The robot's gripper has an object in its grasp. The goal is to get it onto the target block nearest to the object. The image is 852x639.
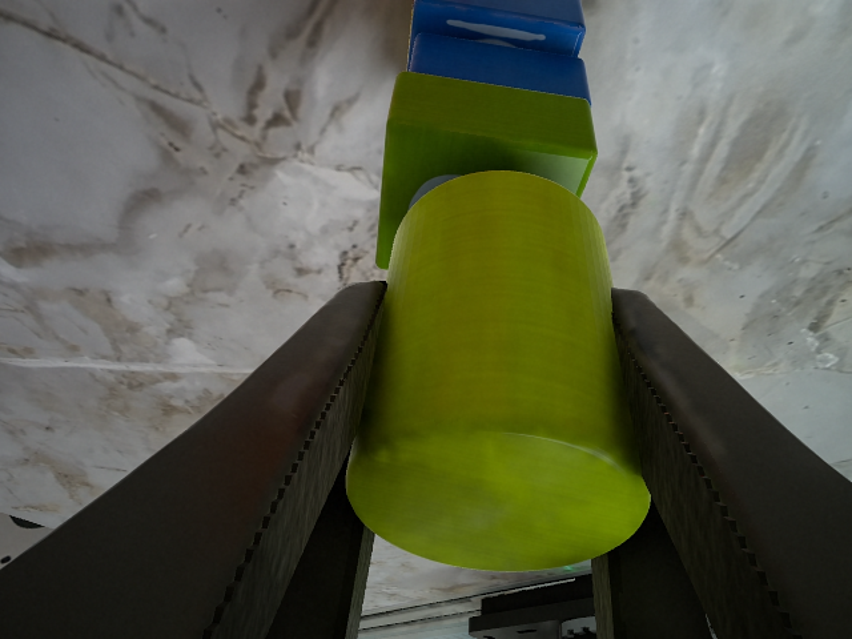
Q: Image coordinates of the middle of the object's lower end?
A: (497, 258)
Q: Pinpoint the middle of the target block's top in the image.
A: (475, 219)
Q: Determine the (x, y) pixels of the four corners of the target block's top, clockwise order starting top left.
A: (385, 121), (600, 151), (544, 295), (375, 273)
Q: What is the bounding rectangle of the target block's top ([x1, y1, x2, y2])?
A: [375, 121, 600, 295]
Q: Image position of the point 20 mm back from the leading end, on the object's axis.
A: (495, 370)
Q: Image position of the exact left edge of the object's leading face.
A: (393, 256)
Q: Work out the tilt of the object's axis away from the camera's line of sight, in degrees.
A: 39
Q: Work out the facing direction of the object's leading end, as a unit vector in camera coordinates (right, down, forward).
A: [0.09, -0.71, 0.70]
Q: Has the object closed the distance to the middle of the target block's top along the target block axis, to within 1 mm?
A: no
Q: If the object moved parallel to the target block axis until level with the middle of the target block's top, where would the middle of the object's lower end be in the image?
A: (497, 210)
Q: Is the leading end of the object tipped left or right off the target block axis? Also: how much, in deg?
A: 0 degrees
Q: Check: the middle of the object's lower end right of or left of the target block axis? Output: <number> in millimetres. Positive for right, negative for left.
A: 3.3
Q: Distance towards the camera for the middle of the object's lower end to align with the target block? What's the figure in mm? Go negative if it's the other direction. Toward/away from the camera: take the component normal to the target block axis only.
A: -1.7
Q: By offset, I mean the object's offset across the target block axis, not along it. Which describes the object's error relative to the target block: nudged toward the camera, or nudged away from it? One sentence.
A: It's nudged toward the camera.
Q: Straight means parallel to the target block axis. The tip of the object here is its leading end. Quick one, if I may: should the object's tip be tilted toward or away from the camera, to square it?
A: Toward
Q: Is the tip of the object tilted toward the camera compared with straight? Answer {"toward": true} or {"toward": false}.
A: {"toward": false}
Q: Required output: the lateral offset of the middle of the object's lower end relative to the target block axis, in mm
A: 3.7
